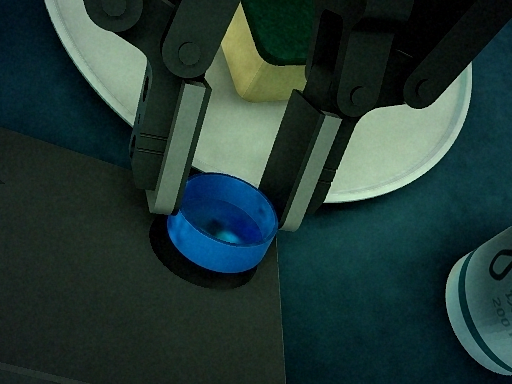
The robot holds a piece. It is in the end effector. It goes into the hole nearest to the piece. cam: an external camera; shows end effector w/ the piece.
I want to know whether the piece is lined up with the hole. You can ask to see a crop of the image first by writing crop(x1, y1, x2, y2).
crop(100, 120, 330, 350)
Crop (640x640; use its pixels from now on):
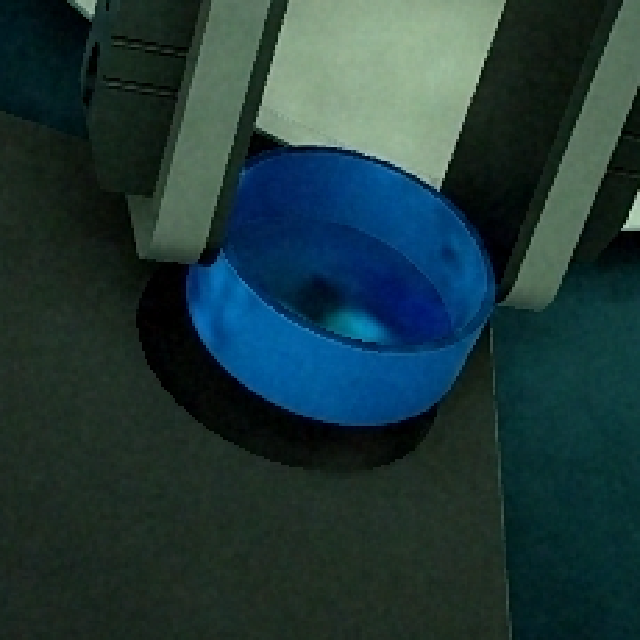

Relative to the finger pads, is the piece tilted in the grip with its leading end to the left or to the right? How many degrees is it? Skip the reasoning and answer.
0 degrees

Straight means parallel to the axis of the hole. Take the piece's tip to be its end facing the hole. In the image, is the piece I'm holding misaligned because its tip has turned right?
Yes

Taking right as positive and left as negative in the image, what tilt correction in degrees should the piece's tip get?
-2°

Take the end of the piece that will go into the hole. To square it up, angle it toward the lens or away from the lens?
Toward the lens

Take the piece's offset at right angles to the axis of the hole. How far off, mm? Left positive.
-1.6 mm
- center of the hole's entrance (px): (292, 350)
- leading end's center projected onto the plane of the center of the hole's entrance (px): (317, 334)
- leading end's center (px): (326, 315)
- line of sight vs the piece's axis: 48 degrees

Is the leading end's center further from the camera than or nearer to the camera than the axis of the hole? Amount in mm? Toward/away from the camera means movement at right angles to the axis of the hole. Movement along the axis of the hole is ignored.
4.3 mm further
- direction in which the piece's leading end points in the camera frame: [-0.35, 0.73, 0.59]
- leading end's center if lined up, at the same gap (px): (301, 331)
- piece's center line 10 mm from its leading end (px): (356, 247)
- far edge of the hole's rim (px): (332, 268)
